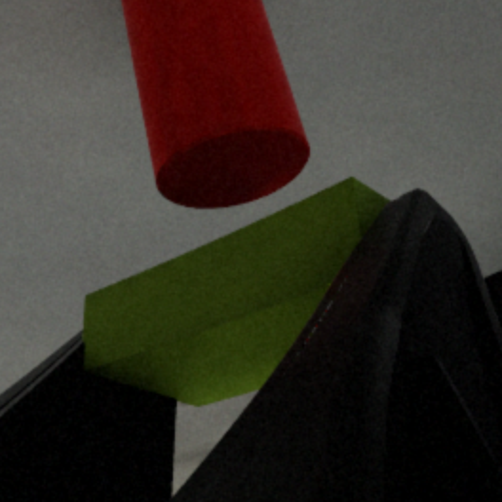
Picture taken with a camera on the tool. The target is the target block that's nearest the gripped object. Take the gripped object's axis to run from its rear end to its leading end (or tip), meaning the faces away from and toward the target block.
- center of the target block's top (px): [234, 172]
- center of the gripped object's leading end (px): [261, 271]
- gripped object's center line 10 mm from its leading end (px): [265, 334]
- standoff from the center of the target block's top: 16.4 mm
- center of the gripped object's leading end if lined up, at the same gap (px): [259, 267]
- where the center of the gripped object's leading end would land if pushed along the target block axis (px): [236, 177]
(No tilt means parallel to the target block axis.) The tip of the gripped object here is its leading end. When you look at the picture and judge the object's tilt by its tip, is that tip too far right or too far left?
The tip is too far right.
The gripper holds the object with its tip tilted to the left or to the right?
The tip is tilted to the right.
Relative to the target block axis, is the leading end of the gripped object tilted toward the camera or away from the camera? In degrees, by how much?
away, 5°
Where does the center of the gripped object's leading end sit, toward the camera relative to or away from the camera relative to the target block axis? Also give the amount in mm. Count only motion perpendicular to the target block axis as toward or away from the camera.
away, 2.0 mm
